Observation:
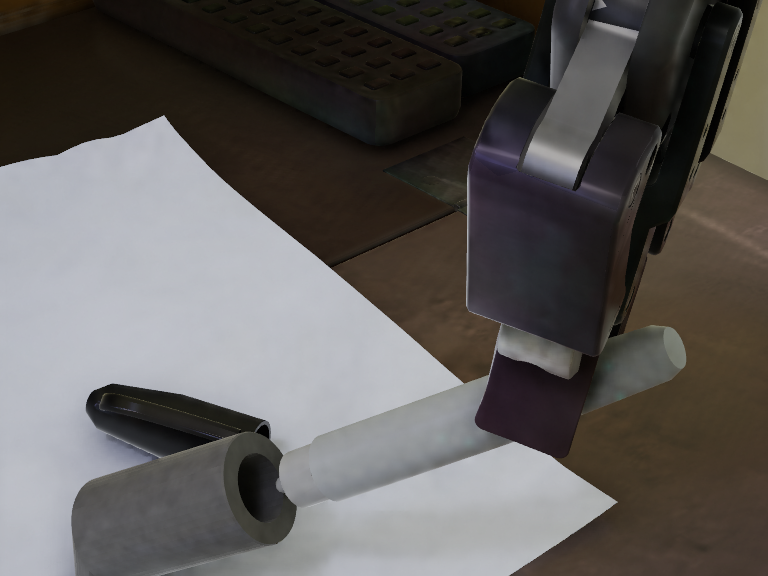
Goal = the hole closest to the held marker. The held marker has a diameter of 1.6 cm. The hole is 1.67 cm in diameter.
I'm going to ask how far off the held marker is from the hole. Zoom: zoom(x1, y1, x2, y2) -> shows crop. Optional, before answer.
zoom(150, 236, 490, 576)
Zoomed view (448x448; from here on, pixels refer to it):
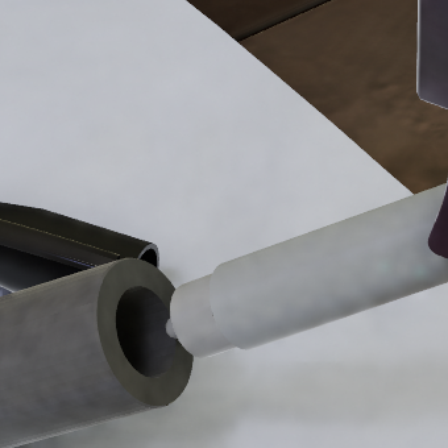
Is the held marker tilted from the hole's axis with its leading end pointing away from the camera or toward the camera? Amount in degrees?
away, 1°
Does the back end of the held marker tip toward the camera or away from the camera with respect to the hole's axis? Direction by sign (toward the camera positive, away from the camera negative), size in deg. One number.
1
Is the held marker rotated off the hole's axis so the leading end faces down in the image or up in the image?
down
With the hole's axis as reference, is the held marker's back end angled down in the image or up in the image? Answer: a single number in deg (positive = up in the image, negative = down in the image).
2
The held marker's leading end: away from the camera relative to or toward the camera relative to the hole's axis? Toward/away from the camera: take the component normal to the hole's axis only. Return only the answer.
away
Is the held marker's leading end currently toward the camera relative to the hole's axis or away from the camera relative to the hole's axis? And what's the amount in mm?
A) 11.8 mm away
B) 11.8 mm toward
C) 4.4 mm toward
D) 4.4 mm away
D
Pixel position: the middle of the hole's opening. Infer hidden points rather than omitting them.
(146, 331)
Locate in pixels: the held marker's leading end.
(168, 330)
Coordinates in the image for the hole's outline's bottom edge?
(158, 377)
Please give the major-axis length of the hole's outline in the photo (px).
94 px
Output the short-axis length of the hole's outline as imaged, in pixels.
57 px
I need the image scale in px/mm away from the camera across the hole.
3.4
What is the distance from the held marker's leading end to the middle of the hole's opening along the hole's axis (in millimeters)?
1.5 mm
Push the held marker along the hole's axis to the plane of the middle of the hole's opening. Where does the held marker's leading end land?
(161, 332)
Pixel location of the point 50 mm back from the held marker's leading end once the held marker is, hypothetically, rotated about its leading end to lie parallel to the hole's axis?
(397, 264)
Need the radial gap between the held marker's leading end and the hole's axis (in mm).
4.5 mm
